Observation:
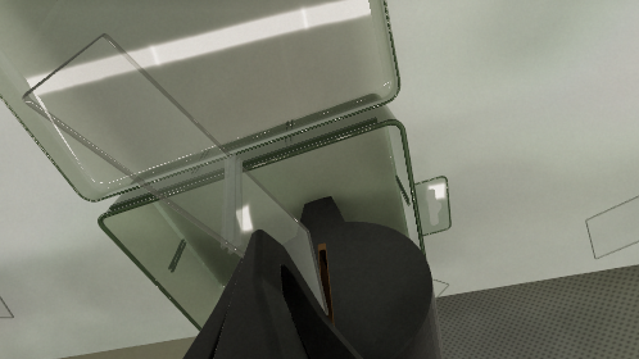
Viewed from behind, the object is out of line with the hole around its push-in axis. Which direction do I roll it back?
Clockwise
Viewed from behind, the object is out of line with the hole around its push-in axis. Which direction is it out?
Counterclockwise
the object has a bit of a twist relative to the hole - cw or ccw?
ccw
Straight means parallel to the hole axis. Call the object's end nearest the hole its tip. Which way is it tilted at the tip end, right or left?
right
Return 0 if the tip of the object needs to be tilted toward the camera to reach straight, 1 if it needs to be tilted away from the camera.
0
